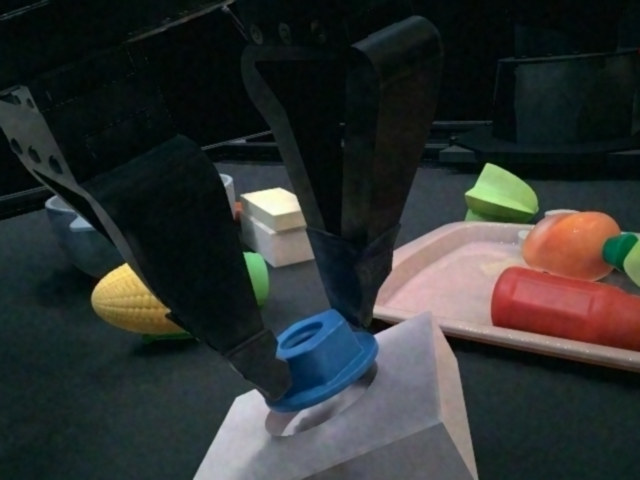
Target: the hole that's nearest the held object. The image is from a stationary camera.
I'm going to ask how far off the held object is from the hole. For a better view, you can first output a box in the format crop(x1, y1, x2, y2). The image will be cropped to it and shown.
crop(200, 200, 480, 480)
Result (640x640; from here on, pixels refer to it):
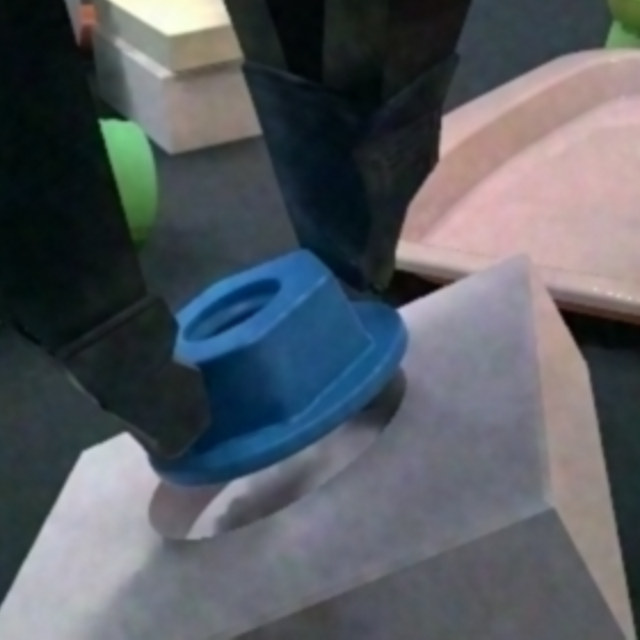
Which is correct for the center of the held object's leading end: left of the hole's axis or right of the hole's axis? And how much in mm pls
Right, 3.2 mm
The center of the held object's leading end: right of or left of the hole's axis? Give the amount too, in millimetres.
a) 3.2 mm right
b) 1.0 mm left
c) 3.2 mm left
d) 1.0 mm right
a
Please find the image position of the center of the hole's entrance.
(276, 442)
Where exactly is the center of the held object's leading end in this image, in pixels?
(281, 397)
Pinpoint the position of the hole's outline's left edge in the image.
(148, 520)
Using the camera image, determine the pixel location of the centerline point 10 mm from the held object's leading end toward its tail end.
(241, 327)
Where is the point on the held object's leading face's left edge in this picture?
(155, 473)
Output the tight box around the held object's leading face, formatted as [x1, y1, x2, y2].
[155, 316, 409, 490]
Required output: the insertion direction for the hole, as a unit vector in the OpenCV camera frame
[0.48, 0.86, 0.16]
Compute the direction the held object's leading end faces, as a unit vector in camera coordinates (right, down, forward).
[0.47, 0.86, 0.18]
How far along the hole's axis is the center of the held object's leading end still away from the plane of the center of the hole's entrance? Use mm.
5.2 mm
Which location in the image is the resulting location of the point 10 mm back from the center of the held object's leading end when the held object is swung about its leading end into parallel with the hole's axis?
(240, 327)
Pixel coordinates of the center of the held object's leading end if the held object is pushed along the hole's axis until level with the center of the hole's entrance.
(302, 434)
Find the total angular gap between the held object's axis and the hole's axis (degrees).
1 deg
